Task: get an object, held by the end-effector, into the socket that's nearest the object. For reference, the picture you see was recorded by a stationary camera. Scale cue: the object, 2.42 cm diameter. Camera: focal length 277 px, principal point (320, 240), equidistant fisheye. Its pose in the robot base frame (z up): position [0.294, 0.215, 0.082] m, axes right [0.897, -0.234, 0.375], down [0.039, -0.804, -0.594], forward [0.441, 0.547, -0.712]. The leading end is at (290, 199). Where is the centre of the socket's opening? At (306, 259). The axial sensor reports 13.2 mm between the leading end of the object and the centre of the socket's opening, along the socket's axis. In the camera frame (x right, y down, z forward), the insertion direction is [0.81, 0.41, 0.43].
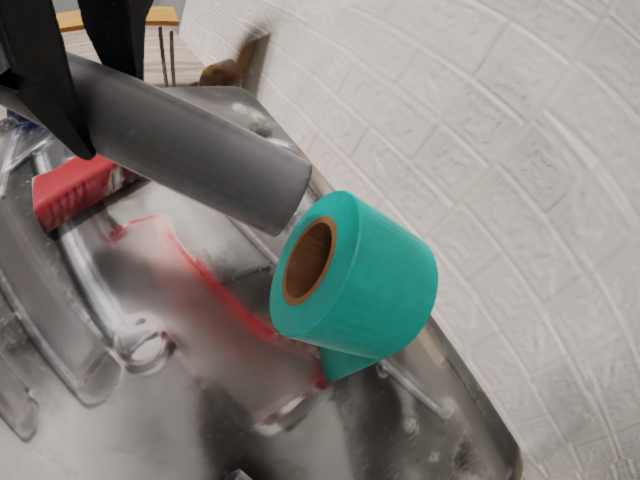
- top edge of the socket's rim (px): (325, 222)
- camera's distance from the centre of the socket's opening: 8.5 cm
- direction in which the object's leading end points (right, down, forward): [0.84, 0.40, 0.37]
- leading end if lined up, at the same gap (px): (269, 242)
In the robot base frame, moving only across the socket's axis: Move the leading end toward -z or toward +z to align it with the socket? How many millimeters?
-z, 9.5 mm
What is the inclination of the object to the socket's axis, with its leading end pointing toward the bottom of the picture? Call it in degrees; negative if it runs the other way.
-1
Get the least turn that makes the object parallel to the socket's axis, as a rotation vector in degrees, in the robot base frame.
[1, 3, 2]
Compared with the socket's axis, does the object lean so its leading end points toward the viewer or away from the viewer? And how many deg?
toward, 4°
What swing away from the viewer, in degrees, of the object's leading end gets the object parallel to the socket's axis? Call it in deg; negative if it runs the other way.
+4
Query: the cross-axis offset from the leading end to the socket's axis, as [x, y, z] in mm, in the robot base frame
[-5.1, -8.7, -9.5]
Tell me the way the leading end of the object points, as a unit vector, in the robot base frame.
[0.93, -0.32, -0.18]
